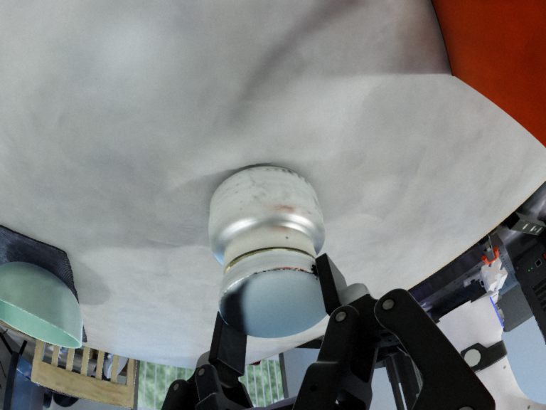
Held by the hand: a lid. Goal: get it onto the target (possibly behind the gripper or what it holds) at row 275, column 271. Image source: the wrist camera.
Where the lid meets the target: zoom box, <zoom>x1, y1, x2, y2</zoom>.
<zoom>160, 180, 360, 380</zoom>
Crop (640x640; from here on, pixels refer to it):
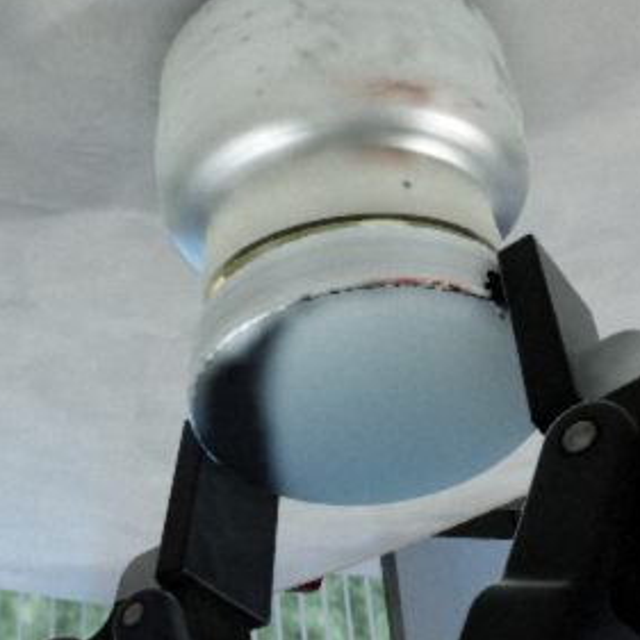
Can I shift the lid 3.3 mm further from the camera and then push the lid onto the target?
No. Swing the lid's back end 15 degrees further from the camera, pivoting on its leading end. Then make that move, and slide it straight on.
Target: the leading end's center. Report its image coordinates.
[368, 357]
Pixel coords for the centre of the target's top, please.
[358, 306]
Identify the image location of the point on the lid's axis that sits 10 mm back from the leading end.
[373, 400]
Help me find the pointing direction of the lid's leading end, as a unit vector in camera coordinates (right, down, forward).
[-0.09, -0.50, 0.86]
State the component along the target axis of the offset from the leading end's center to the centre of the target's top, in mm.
12.7 mm
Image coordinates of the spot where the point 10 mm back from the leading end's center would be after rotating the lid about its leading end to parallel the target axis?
[374, 407]
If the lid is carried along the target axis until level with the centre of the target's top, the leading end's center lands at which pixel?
[361, 297]
